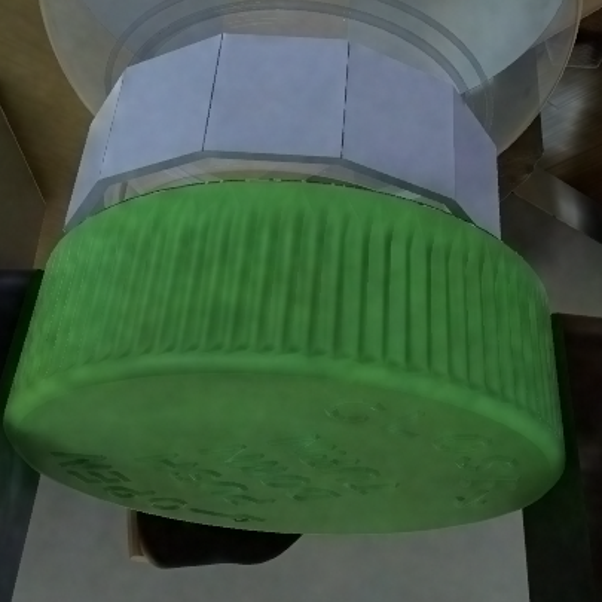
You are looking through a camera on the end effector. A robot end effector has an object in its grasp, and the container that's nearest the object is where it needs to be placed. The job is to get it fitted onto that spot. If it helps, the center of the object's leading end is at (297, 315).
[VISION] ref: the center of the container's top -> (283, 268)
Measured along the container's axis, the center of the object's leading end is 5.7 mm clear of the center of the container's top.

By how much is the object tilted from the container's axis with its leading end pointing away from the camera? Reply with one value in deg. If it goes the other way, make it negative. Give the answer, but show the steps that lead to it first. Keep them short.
If it were straight, the object would be seen about 67° from end-on
It's seen about 65° from end-on
Its back end leans 67 - 65 = 2° toward the camera, so its leading end points away from the camera
=> 2
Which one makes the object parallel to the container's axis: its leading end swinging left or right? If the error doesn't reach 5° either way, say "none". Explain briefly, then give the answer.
Leading end at (297, 315)
10 mm back along its center line: (290, 396)
If it were straight, that would be at (289, 397)
The difference has a component of 0.5 px right
At about 8.8 px/mm, that's 0.5 / 8.8 = 0.1 mm
Its back end leans asin(0.1 / 10) = 1° that way, so its leading end points left
=> none
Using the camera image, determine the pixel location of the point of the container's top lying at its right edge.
(496, 288)
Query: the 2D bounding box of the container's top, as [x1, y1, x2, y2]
[64, 150, 500, 347]
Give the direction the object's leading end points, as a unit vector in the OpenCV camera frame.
[0.05, -0.81, 0.58]
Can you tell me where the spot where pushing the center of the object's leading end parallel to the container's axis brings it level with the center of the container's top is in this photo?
(301, 272)
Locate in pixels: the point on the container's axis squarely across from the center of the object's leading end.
(278, 311)
